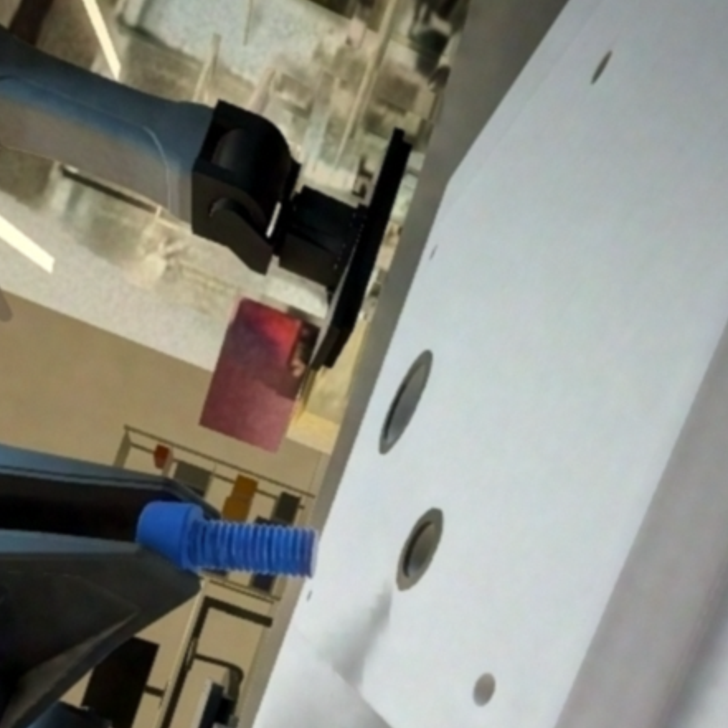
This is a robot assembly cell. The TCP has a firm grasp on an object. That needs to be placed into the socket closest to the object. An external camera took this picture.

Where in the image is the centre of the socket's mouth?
(418, 549)
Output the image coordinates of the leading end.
(314, 553)
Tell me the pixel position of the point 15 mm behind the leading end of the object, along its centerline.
(225, 545)
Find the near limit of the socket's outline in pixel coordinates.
(429, 552)
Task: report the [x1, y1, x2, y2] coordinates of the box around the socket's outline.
[402, 520, 434, 577]
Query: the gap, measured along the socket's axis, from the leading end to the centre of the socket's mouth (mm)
13
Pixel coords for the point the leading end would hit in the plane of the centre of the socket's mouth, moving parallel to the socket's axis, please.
(388, 580)
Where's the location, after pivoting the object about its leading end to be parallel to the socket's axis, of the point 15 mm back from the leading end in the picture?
(226, 522)
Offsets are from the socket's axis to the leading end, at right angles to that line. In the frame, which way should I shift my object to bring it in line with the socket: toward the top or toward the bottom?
top
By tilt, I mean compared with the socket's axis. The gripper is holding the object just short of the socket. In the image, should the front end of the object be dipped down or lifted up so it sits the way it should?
down
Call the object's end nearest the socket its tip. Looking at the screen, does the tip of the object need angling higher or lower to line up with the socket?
Lower
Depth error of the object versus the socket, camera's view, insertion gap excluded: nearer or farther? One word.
farther
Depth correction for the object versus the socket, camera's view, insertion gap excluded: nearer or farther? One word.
nearer
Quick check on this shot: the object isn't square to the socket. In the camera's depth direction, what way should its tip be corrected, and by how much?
Away from the camera, 18°
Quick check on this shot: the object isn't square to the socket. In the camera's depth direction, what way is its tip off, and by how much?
Toward the camera, 18°
